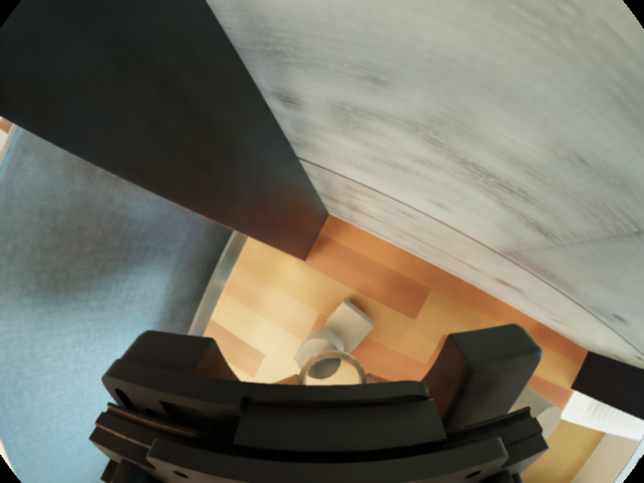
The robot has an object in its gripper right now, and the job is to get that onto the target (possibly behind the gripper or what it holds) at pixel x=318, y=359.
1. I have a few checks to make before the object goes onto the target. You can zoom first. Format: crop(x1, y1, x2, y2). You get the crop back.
crop(260, 310, 380, 430)
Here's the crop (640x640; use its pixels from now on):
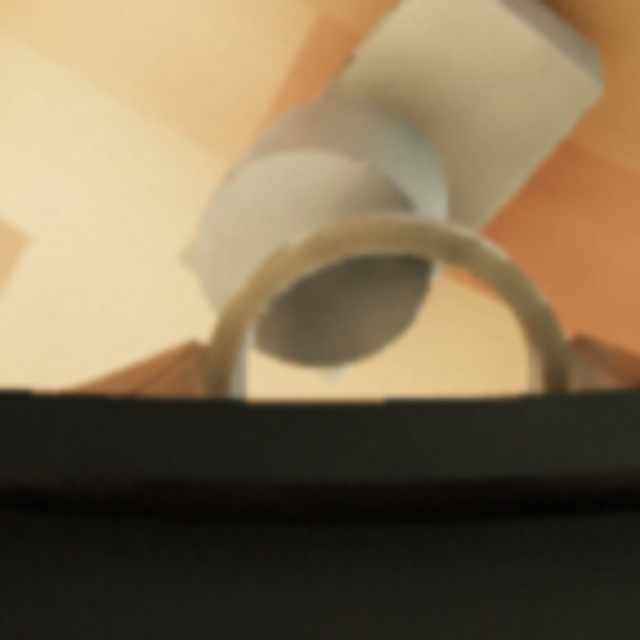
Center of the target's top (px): (311, 261)
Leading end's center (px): (387, 376)
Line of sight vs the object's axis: 10 degrees
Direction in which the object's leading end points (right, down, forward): [0.04, 0.34, 0.94]
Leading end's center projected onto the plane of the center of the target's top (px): (392, 358)

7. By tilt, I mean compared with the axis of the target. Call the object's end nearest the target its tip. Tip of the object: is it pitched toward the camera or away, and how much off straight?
Away, 15°

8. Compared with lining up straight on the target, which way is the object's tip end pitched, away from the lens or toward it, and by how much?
Away from the lens, 15°

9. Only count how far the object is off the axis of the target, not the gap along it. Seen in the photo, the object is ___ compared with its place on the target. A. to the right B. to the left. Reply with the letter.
A

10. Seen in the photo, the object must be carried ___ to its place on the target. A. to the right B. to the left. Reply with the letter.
B

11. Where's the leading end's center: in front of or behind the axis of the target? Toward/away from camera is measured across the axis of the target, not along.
Behind

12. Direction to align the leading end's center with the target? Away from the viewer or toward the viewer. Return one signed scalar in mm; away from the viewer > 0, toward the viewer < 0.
-8.8
